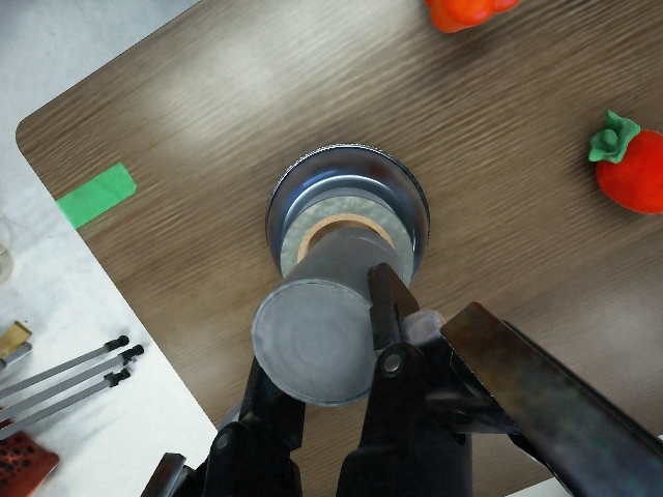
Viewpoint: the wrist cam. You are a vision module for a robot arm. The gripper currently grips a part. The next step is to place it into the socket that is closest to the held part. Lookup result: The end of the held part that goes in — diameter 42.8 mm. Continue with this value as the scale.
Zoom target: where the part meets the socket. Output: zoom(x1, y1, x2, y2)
zoom(240, 190, 450, 400)
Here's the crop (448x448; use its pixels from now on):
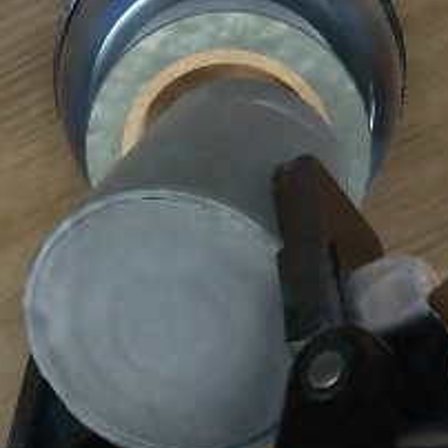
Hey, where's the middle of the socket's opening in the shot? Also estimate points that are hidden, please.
(227, 154)
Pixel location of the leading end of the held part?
(243, 177)
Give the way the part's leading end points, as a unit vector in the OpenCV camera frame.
[0.22, -0.28, 0.93]
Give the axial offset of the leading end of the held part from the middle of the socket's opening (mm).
28.1 mm
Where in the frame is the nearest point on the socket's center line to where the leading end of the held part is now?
(227, 191)
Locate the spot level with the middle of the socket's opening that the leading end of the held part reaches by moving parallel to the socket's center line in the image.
(241, 142)
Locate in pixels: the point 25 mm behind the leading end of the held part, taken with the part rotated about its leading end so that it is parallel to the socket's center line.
(246, 220)
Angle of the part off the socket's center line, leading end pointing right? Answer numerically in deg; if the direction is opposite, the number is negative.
+11
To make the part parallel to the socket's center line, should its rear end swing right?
Yes
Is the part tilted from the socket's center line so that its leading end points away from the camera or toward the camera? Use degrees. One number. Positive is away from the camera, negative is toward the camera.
-2
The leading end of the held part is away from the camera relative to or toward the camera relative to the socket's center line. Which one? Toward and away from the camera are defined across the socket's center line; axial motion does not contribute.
Toward
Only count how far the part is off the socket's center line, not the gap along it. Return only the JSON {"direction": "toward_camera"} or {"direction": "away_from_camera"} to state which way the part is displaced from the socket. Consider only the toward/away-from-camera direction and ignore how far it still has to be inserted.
{"direction": "toward_camera"}
